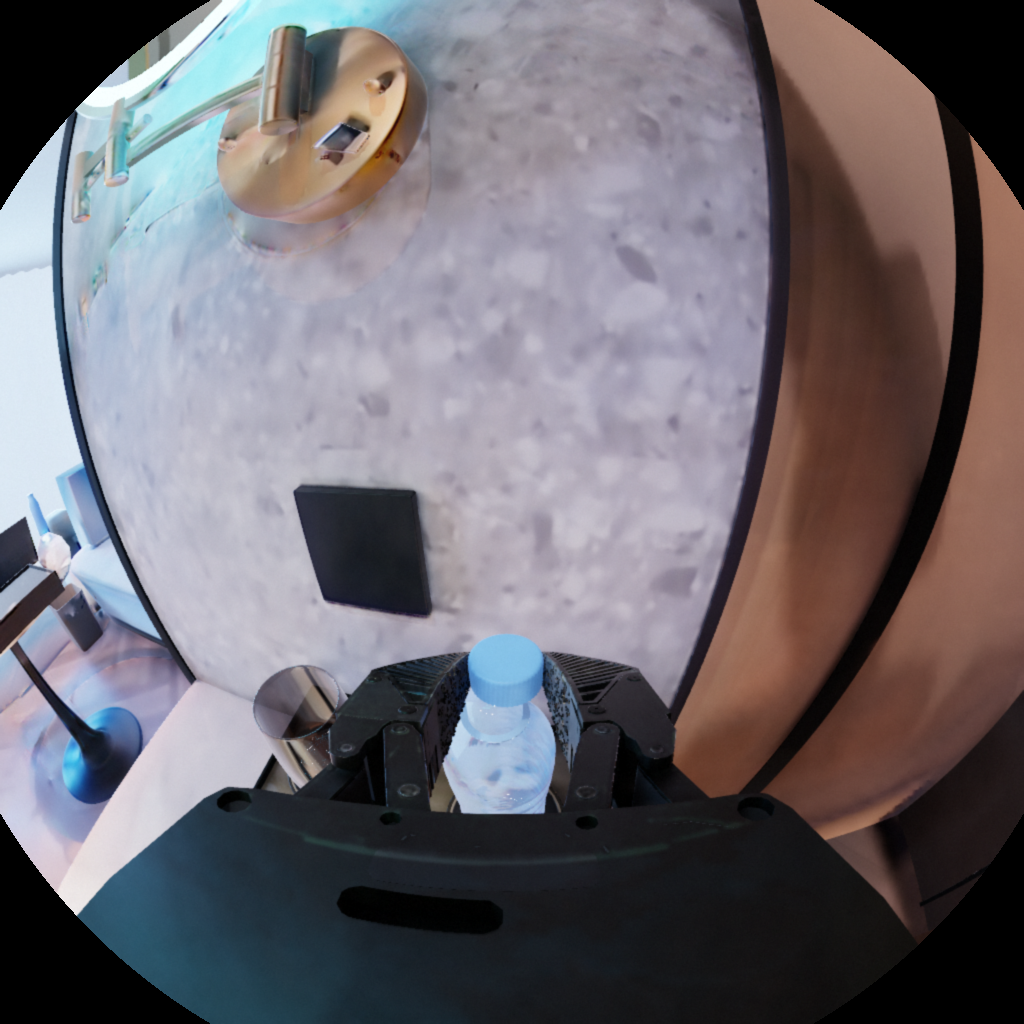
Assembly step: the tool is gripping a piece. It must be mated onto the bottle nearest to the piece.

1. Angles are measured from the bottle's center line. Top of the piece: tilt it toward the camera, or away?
Toward
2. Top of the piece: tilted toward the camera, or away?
Away
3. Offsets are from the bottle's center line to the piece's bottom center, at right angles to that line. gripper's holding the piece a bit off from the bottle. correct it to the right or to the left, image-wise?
to the left
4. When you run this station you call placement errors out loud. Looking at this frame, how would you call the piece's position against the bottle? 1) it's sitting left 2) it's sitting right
2
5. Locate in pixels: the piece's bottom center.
(506, 680)
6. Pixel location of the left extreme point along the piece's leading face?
(470, 681)
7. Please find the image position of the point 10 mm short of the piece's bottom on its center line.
(505, 663)
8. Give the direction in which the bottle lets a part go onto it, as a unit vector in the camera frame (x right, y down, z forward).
[0.01, 0.89, 0.46]
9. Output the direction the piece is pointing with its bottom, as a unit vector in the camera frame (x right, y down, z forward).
[0.02, 0.92, 0.40]
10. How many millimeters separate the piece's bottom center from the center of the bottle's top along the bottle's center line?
14.5 mm
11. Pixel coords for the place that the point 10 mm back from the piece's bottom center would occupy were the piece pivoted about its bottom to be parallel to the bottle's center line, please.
(505, 664)
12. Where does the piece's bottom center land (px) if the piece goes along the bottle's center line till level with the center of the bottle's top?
(507, 699)
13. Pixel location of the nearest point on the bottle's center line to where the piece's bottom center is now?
(492, 680)
